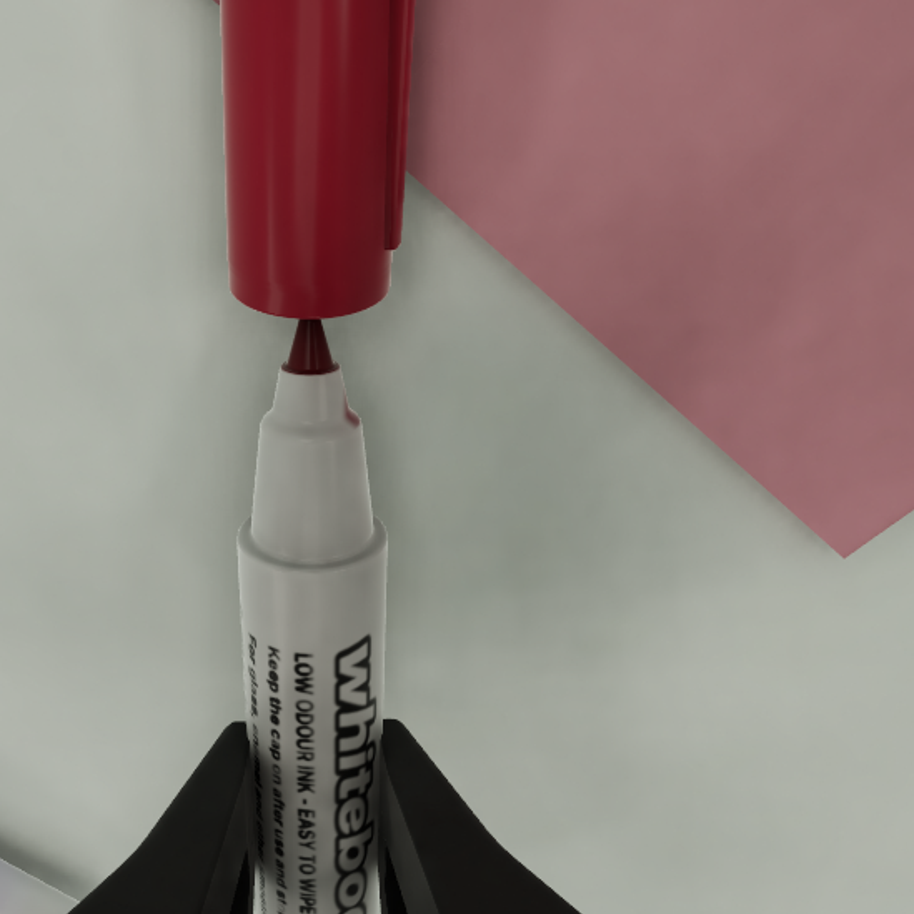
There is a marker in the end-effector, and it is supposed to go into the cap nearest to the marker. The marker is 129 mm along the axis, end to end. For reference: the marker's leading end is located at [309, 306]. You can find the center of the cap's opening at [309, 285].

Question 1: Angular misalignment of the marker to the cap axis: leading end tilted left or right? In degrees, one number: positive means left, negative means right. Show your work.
Leading end at [309, 306]
50 mm back along its center line: [313, 716]
If it were straight, that would be at [309, 660]
The difference has a component of 4.6 px right
At about 8.04 px/mm, that's 4.6 / 8.04 = 0.6 mm
Its rear end leans asin(0.6 / 50) = 1° that way, so its leading end points left
Answer: 1

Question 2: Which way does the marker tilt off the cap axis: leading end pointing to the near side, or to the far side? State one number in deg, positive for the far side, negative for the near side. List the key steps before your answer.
Leading end at [309, 306]
50 mm back along its center line: [313, 716]
If it were straight, that would be at [309, 660]
The difference has a component of 60.3 px to the near side
At about 6.36 px/mm, that's 60.3 / 6.36 = 9.5 mm
Its rear end leans asin(9.5 / 50) = 11° that way, so its leading end points to the far side
Answer: 11

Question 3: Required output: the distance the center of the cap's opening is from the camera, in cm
8.6 cm

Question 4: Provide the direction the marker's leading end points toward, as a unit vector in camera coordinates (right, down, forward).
[-0.01, -0.93, -0.38]

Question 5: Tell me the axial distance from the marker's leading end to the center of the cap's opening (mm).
2.2

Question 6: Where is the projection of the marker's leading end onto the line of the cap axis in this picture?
[309, 306]

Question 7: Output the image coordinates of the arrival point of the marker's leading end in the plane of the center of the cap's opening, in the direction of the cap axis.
[309, 285]
